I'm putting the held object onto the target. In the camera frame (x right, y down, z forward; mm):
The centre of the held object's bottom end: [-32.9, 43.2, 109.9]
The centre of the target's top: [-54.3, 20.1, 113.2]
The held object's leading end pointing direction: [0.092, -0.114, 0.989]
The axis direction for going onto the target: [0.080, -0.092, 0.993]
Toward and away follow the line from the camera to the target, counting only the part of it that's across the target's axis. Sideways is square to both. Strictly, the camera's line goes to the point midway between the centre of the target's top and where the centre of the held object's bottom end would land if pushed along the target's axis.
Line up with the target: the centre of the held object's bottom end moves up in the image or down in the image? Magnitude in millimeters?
31.3 mm up
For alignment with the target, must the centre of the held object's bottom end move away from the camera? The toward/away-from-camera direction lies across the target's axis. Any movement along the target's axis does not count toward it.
yes
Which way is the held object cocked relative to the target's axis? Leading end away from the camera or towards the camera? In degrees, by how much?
1 degree towards
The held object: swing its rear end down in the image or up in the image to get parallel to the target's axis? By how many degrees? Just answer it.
1 degree up
